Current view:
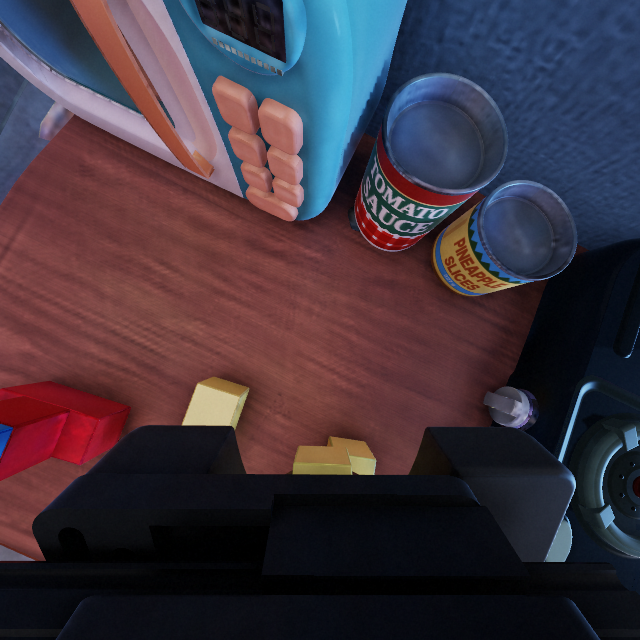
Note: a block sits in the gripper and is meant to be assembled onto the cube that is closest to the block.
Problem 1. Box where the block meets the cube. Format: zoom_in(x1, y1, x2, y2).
zoom_in(270, 390, 440, 560)
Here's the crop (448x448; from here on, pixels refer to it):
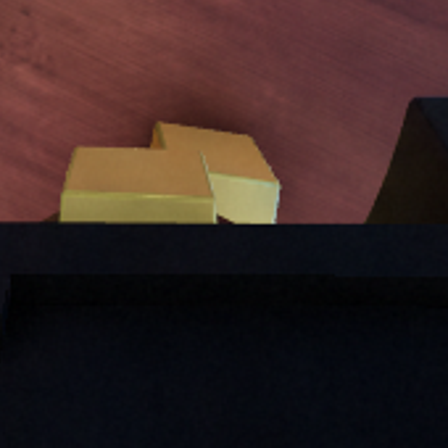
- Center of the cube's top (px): (215, 237)
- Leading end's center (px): (135, 214)
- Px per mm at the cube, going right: 4.1
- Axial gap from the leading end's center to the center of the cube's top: 8.3 mm
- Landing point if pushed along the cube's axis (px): (132, 196)
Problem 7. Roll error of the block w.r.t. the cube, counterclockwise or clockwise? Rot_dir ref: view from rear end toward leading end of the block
Counterclockwise
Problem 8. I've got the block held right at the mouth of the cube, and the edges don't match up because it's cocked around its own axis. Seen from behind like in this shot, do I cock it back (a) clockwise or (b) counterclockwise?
a
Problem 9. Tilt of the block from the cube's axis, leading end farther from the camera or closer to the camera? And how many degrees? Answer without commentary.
7.4° farther
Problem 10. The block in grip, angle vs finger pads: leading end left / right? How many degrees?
Can't tell exactly from this view: somewhere between 31.0° left and 8.0° right. A closer look or another angle would help.
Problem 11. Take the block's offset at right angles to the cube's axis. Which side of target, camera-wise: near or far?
Near.
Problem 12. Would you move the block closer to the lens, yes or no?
No
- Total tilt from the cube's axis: 7.7°
